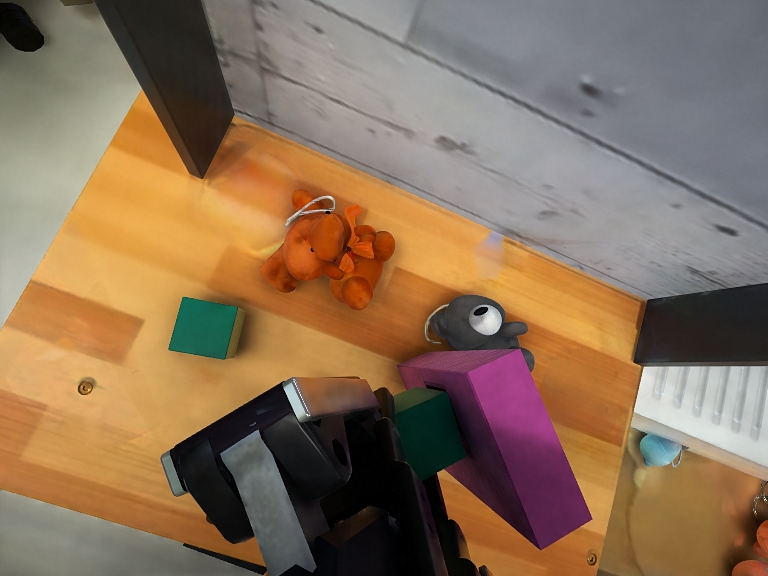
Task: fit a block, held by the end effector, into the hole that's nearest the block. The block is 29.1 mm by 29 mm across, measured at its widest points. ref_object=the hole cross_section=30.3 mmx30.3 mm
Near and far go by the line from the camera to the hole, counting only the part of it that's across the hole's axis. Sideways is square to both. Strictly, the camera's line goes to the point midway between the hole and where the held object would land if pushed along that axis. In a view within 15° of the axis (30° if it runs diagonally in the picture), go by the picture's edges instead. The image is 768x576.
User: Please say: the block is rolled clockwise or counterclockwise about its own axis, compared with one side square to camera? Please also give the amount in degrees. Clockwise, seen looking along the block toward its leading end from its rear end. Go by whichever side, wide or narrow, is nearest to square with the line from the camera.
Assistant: 20° clockwise
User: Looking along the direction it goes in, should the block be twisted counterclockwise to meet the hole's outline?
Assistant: Yes.
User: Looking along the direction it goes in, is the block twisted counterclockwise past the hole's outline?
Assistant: No.
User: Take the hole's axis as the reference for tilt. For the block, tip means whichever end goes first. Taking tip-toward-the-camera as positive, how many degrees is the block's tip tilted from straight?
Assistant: -12 degrees
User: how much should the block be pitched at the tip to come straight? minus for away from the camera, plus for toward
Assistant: +12°
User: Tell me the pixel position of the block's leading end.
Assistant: (439, 418)
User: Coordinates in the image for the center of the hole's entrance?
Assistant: (446, 416)
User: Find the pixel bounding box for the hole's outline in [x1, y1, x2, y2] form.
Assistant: [425, 384, 471, 454]
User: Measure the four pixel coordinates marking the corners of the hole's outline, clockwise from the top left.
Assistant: (425, 384), (445, 389), (471, 454), (447, 440)
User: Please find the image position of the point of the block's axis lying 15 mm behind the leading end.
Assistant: (412, 431)
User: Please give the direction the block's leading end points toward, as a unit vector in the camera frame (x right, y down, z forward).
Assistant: [0.88, -0.25, 0.41]
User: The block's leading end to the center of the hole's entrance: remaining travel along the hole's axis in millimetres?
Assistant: 4.7 mm
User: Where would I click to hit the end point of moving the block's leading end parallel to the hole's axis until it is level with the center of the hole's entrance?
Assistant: (448, 414)
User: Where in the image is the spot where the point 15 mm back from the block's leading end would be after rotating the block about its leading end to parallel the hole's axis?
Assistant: (410, 432)
